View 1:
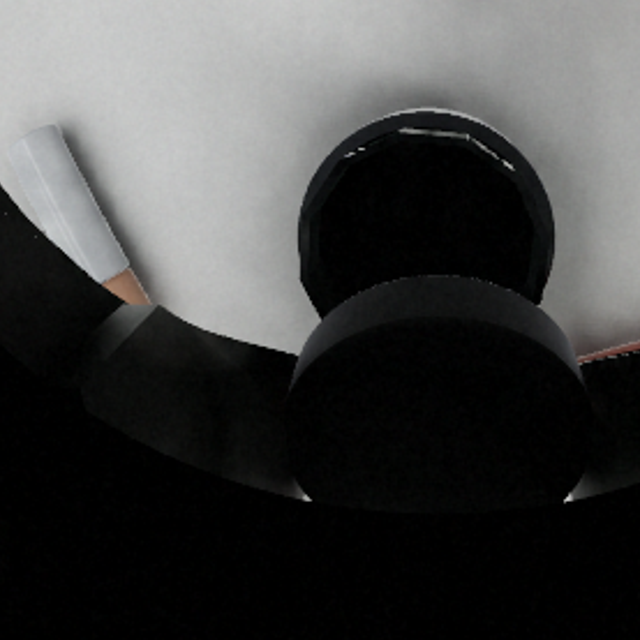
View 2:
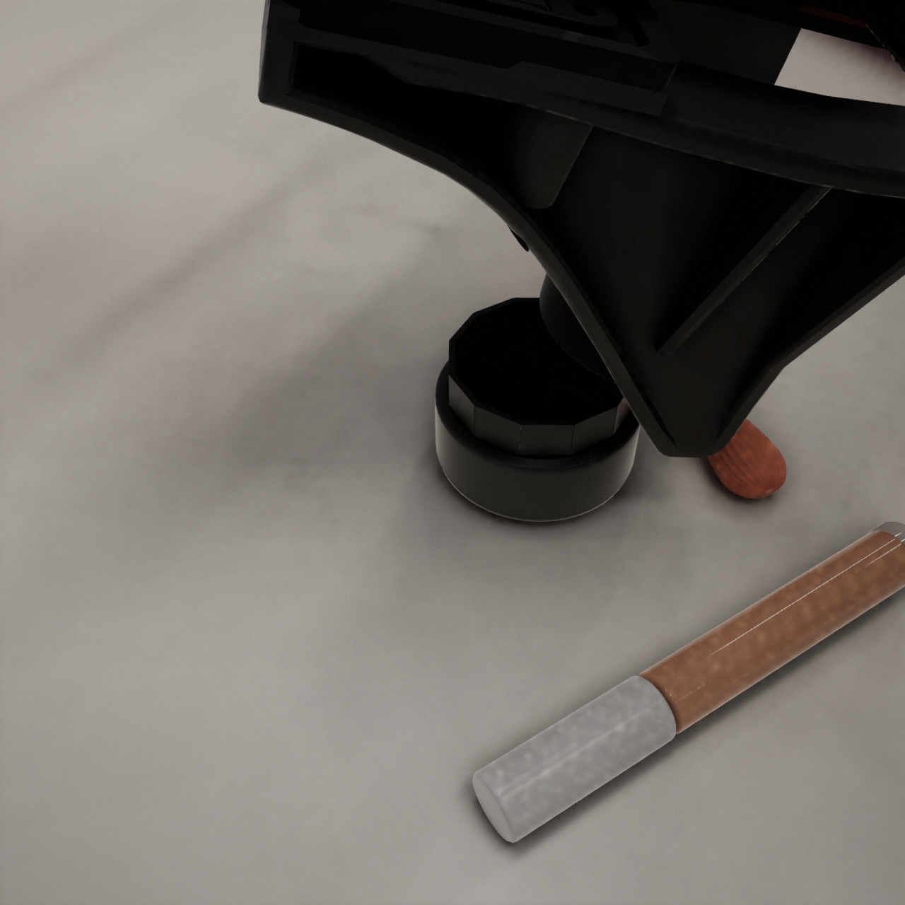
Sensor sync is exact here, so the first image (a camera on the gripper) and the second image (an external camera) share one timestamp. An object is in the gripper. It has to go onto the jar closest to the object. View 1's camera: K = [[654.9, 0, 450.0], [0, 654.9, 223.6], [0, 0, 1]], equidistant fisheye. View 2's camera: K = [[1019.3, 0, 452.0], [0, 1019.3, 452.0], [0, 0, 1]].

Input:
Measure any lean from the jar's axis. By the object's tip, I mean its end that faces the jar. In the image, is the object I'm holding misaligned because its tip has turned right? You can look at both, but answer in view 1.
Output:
No
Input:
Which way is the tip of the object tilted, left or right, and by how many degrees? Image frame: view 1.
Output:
Left, 2.4 degrees
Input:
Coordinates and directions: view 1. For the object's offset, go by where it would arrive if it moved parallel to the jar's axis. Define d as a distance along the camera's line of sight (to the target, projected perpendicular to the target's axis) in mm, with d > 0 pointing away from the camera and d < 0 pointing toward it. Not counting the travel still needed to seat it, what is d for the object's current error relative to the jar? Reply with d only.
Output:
22
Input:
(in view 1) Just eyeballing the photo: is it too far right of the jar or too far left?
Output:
It's too far right.
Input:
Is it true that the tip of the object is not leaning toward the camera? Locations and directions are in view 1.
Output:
No
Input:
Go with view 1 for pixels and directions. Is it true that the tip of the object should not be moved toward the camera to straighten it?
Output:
Yes
